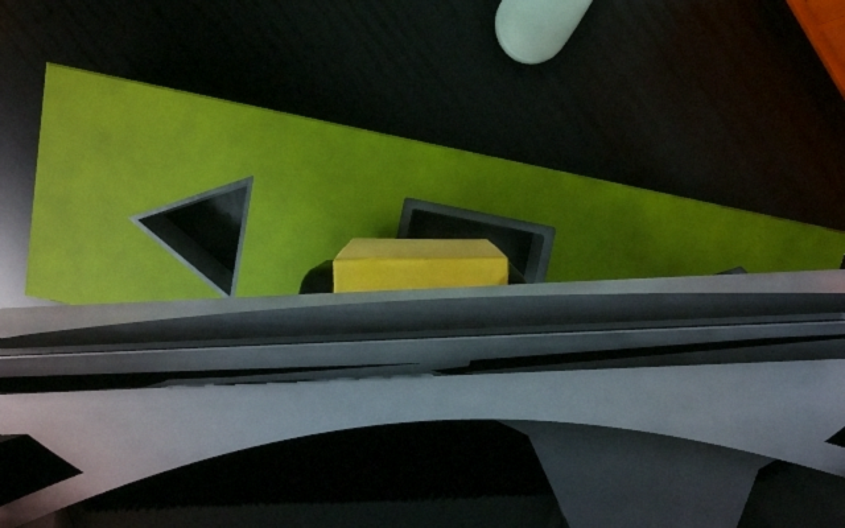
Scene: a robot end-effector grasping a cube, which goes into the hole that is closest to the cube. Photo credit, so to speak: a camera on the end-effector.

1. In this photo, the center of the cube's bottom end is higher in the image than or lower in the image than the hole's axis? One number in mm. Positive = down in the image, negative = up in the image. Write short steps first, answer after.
Leading end at [421, 304], hole at [465, 287]
Gap along the axis ≈ 5.9 mm
Pushed straight in, it lands at [421, 299]
Its miss has a component of 12.1 px down in the image
Scale that way ≈ 3.78 px/mm
Offset = 12.1 / 3.78 = 3.2 mm
Answer: 3.2
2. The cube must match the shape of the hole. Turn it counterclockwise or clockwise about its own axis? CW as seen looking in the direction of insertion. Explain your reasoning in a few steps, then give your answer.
Across its leading end, its midline runs from [352, 304] to [490, 304]
Matched to the hole, that would run from [353, 291] to [488, 318]
So it's rolled about 11° counterclockwise
Answer: clockwise
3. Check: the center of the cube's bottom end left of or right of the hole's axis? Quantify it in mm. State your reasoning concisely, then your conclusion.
Leading end at [421, 304], hole at [465, 287]
Gap along the axis ≈ 5.9 mm
Pushed straight in, it lands at [421, 299]
Its miss has a component of 43.9 px left
Scale that way ≈ 3.88 px/mm
Offset = 43.9 / 3.88 = 11.3 mm
Answer: left, 11.3 mm
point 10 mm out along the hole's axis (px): [468, 295]
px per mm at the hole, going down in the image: 3.8
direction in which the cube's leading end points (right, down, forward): [-0.01, -0.16, 0.99]
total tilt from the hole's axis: 1°
